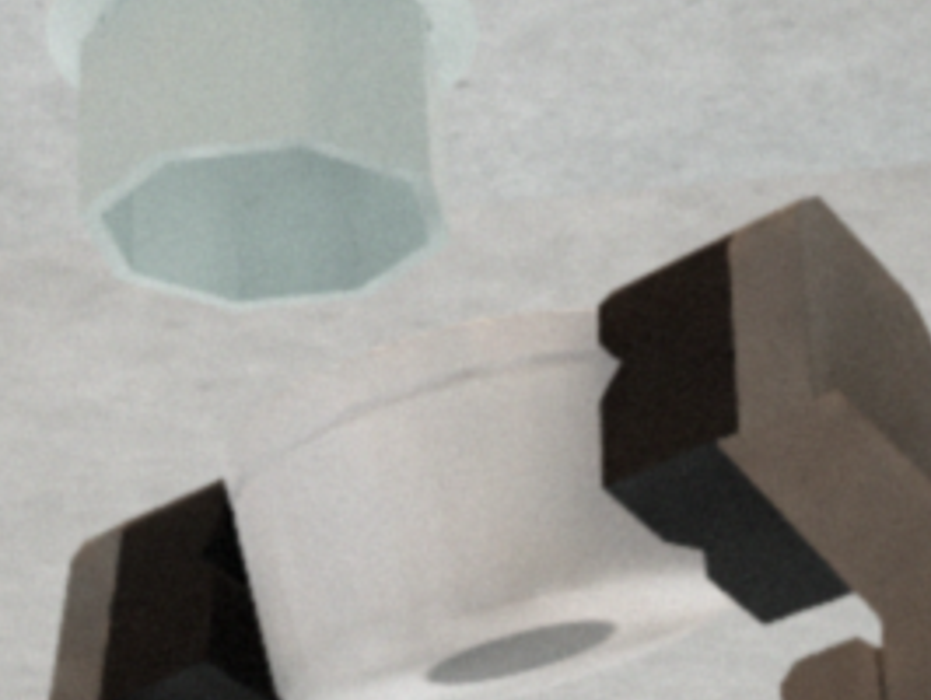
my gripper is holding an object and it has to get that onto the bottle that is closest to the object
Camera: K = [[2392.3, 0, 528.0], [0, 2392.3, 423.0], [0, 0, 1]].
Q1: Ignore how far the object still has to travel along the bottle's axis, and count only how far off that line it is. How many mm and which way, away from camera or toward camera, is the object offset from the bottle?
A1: 3.6 mm toward the camera.
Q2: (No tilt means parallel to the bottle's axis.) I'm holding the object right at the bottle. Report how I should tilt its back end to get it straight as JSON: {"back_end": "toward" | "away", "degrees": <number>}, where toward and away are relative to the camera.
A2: {"back_end": "toward", "degrees": 5.3}
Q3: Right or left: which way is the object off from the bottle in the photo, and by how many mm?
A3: Right, 12.1 mm
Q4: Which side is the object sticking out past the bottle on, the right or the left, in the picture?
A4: right
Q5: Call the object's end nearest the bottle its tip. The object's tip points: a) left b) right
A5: a
